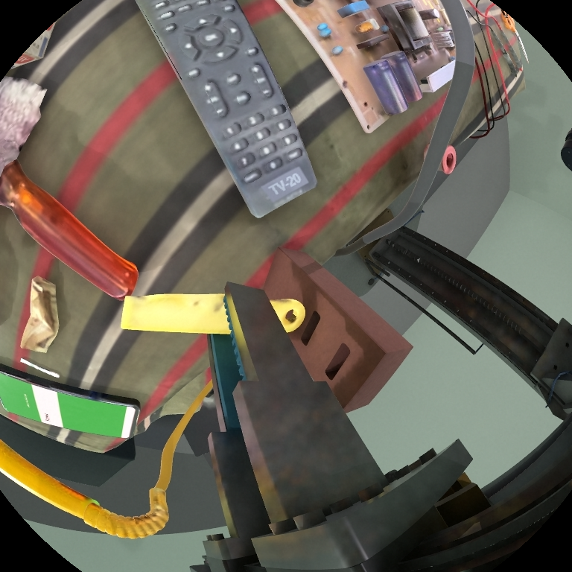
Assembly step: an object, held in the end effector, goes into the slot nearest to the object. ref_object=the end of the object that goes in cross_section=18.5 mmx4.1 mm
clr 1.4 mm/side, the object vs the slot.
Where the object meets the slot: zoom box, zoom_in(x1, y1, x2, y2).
zoom_in(170, 220, 340, 390)
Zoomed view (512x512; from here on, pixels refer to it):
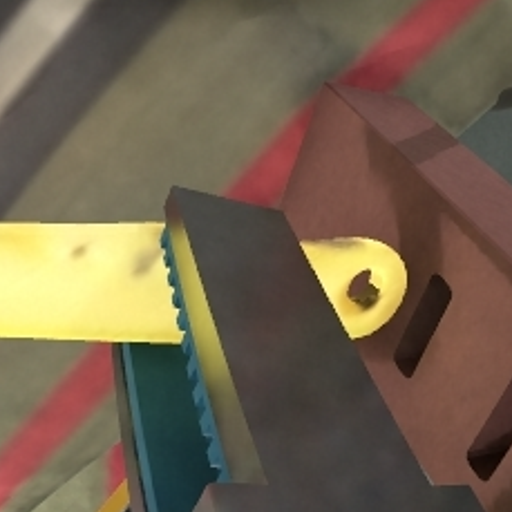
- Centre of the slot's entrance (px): (421, 327)
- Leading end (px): (399, 291)
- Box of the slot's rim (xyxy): [393, 274, 452, 377]
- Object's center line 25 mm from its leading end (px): (283, 290)
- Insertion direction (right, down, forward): [0.84, 0.09, 0.54]
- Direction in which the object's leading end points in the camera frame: [0.78, 0.08, 0.62]
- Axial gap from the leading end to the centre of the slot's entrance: 4.9 mm
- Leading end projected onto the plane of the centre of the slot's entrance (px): (420, 291)
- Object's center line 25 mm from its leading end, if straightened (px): (275, 288)
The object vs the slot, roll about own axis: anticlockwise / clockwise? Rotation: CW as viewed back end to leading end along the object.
Anticlockwise
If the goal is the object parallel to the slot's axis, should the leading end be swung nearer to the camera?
Yes
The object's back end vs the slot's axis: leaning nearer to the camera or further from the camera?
Nearer
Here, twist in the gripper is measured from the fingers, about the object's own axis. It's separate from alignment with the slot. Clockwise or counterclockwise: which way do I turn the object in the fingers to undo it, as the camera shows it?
clockwise
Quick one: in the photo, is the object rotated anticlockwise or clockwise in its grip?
It's rotated anticlockwise in its grip.
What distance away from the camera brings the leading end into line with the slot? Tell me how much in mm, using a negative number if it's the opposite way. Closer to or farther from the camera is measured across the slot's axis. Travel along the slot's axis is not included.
-0.2
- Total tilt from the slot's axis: 5°
